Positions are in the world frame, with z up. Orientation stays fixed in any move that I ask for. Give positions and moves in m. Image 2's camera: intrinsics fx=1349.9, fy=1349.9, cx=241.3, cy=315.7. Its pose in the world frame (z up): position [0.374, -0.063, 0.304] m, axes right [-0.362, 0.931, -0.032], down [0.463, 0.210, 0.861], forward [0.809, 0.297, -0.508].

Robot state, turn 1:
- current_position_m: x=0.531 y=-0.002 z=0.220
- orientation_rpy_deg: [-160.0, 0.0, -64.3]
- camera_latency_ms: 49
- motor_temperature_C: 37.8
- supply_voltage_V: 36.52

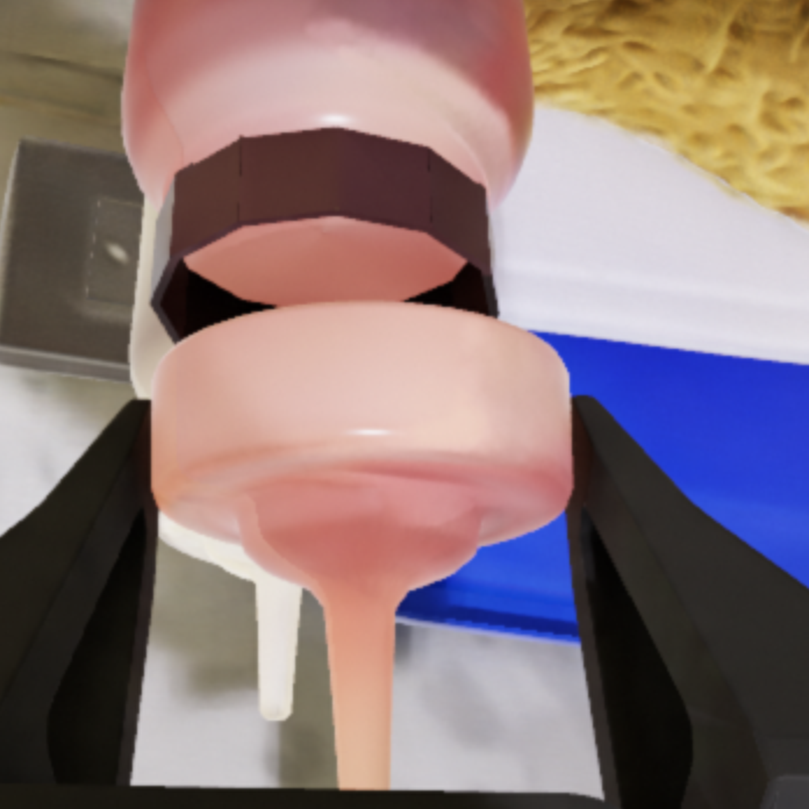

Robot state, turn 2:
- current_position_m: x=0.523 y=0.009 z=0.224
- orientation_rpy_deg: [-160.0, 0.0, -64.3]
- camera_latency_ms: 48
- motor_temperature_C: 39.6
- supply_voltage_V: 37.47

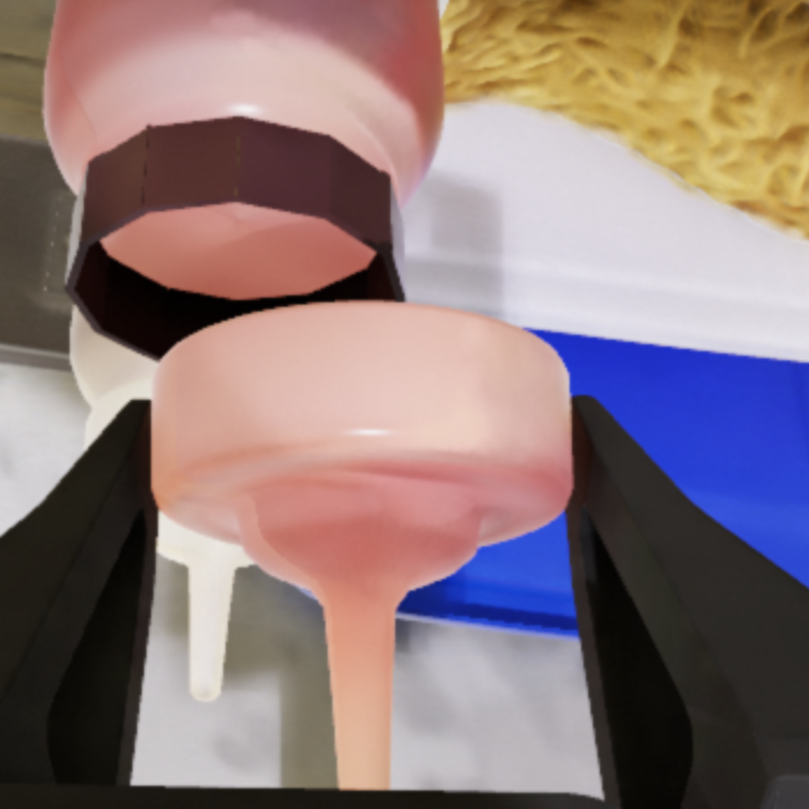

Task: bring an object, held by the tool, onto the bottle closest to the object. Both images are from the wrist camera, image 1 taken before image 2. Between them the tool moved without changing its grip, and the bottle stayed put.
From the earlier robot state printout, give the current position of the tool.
x=0.523 y=0.009 z=0.224
